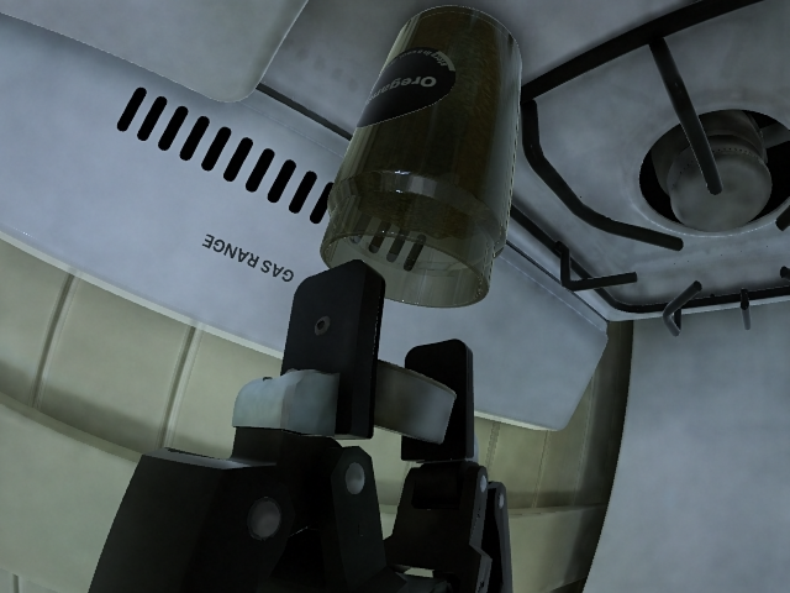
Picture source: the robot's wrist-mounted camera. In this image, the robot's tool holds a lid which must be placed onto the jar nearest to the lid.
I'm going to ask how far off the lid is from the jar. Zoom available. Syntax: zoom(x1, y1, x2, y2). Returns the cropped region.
zoom(280, 180, 570, 470)
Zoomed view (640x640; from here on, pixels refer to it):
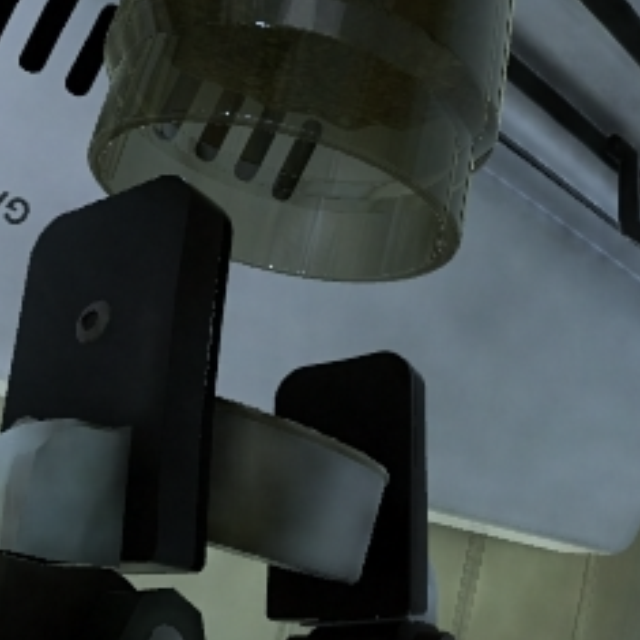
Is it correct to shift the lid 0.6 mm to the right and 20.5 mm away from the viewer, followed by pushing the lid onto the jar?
Not yet. That move goes the wrong way. Tilt the lid's tail end 3° to the right and 3° away from the viewer, pivoting on its leading end. Move the lid 0.6 mm to the right and 20.5 mm toward the viewer. Then guide it straight on.
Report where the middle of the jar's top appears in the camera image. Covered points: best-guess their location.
[269, 213]
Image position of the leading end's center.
[208, 428]
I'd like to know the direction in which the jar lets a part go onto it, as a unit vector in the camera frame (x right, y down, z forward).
[0.24, -0.92, 0.31]
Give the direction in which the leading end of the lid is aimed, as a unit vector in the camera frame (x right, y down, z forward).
[0.28, -0.89, 0.35]
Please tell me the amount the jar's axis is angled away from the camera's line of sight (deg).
69°
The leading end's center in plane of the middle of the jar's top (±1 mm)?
No
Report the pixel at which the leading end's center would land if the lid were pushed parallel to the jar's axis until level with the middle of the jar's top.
[250, 268]
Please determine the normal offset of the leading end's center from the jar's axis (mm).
20.5 mm
